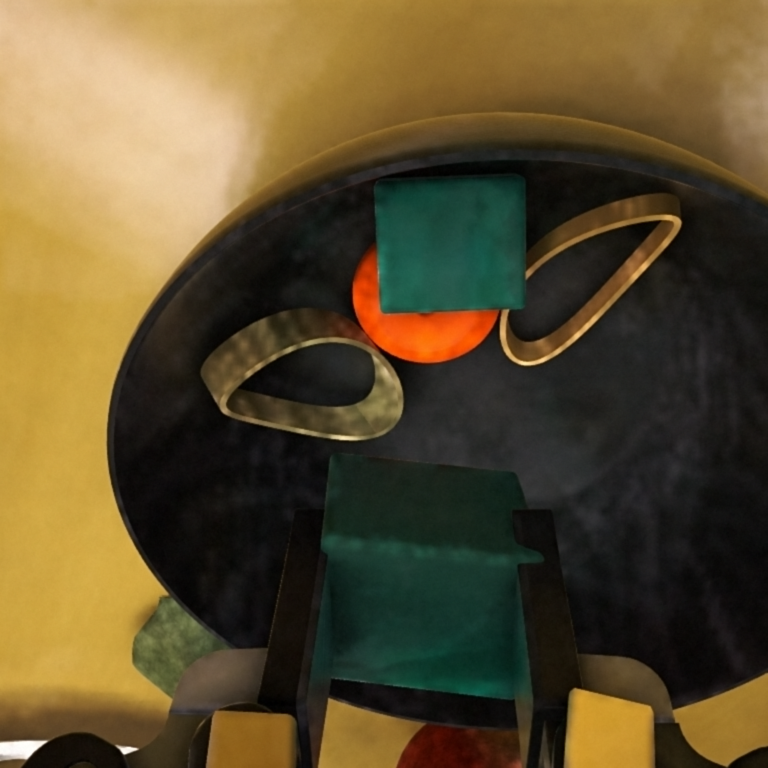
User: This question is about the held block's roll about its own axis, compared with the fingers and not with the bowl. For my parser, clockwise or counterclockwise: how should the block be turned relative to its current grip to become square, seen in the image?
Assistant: counterclockwise

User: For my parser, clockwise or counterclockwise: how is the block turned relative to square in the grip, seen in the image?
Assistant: clockwise

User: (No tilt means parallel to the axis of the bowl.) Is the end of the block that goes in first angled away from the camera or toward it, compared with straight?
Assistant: away

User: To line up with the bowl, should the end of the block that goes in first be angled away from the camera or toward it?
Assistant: toward

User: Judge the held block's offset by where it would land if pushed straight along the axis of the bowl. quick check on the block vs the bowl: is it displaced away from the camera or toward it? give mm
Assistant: toward the camera, 13 mm

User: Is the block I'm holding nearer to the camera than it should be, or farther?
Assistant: It's nearer than it should be.

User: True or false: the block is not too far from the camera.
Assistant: True

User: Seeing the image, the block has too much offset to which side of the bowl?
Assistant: The left

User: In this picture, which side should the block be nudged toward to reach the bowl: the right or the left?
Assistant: It should be nudged toward the right.
